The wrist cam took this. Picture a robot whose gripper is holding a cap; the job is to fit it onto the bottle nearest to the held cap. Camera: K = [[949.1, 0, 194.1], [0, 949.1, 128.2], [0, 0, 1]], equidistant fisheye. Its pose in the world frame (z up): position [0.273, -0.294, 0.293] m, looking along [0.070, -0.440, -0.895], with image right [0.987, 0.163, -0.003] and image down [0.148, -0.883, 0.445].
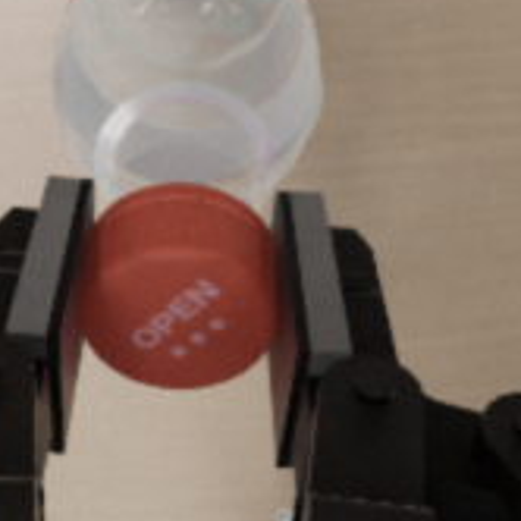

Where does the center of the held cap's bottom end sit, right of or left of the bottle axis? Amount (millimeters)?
0 mm
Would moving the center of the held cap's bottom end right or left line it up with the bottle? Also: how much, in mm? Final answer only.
0 mm
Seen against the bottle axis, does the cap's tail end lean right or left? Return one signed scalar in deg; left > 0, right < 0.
+1
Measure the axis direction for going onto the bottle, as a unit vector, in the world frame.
[0.00, 0.00, -1.00]
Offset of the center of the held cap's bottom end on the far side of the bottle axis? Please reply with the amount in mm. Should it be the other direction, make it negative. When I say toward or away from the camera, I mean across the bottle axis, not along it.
+2
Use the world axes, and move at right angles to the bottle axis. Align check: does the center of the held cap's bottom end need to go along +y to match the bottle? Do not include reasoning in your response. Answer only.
yes
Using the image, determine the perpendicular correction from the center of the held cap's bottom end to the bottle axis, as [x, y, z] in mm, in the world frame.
[-0.1, 1.9, 0.0]
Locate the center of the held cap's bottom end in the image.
[180, 259]
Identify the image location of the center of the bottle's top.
[184, 167]
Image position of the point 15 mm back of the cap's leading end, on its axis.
[177, 327]
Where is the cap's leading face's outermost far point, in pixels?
[179, 327]
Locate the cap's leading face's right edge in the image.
[275, 262]
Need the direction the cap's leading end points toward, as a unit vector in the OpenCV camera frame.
[0.02, -0.53, 0.85]
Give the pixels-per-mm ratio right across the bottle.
5.7
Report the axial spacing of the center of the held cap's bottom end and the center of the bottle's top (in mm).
25 mm
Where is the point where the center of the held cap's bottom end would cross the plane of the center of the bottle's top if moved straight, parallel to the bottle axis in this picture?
[183, 177]
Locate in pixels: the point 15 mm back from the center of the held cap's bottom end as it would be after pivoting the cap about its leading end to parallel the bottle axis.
[179, 319]
